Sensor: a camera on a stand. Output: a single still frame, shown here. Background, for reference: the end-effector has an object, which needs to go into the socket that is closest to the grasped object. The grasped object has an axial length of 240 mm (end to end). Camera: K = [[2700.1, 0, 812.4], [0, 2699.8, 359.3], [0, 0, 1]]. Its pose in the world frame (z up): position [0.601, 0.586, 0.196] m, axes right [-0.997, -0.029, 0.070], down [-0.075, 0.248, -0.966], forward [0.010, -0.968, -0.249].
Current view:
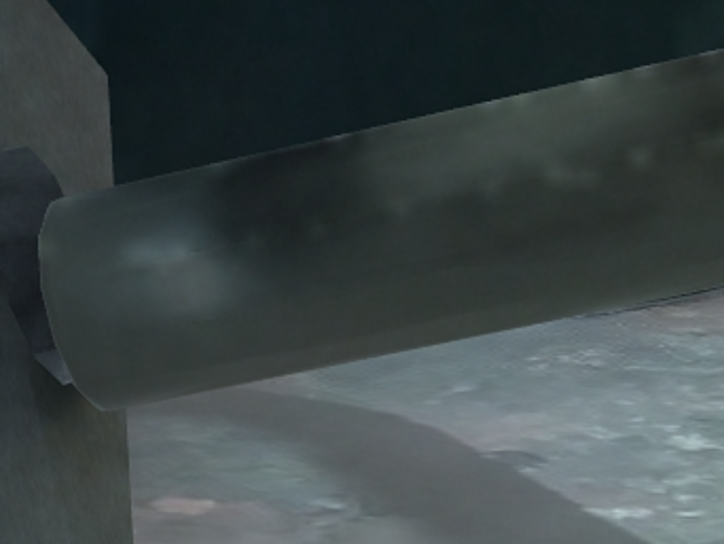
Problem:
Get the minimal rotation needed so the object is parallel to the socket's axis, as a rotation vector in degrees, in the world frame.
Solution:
[0, 0, 0]
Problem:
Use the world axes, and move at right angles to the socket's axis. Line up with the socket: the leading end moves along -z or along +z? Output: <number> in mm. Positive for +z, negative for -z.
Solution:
5
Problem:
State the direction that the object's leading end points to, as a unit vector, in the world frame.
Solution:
[0.96, 0.00, -0.29]
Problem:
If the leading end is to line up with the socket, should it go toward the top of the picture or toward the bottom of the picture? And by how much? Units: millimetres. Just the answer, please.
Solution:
up, 6 mm
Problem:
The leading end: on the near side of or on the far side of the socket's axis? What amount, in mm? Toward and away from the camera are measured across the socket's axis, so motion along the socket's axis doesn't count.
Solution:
near side, 2 mm
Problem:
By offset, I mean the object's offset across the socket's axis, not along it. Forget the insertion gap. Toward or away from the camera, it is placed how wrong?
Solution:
Too much toward the camera
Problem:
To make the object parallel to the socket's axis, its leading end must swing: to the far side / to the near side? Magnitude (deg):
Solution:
0°
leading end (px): (76, 306)
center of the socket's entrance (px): (45, 264)
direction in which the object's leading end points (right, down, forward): [-0.98, 0.21, 0.08]
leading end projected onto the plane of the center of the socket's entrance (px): (50, 312)
